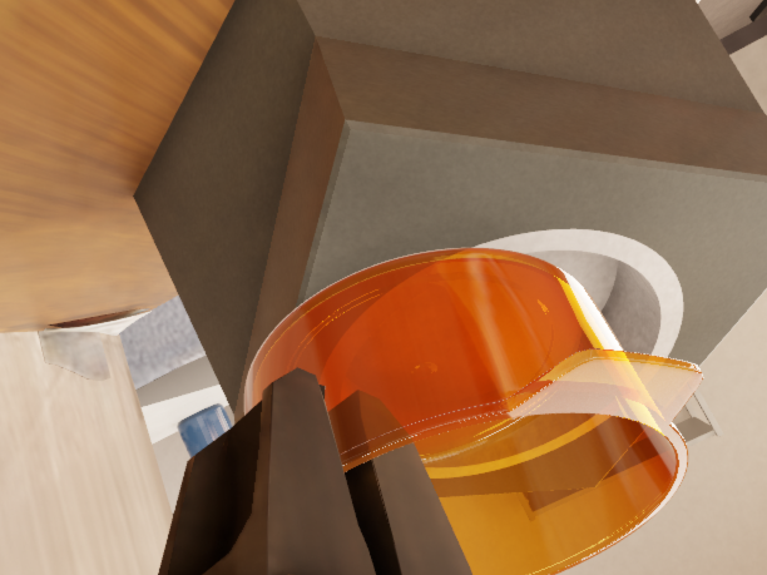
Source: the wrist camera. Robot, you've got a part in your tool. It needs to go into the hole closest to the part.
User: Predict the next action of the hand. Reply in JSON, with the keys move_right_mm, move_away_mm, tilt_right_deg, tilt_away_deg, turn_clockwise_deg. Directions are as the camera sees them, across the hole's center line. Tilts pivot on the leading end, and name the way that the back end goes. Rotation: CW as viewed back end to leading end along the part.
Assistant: {"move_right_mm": 17.3, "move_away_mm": 19.6, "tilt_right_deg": 2, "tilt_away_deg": -2, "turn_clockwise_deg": 0}

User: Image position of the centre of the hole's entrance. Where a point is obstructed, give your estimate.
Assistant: (503, 375)

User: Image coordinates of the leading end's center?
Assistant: (422, 369)

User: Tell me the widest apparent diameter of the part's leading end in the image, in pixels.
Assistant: 351

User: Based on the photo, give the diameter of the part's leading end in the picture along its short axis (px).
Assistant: 200

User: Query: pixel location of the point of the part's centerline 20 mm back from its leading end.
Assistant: (445, 446)

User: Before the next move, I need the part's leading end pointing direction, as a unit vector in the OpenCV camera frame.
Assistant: [-0.19, -0.71, 0.68]

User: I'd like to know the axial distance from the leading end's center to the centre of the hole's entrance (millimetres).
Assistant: 4

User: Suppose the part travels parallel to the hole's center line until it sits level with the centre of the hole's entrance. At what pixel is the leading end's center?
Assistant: (418, 356)

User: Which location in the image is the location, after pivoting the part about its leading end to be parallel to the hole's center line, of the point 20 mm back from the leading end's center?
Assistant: (447, 443)

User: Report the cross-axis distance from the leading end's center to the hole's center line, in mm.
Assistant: 26
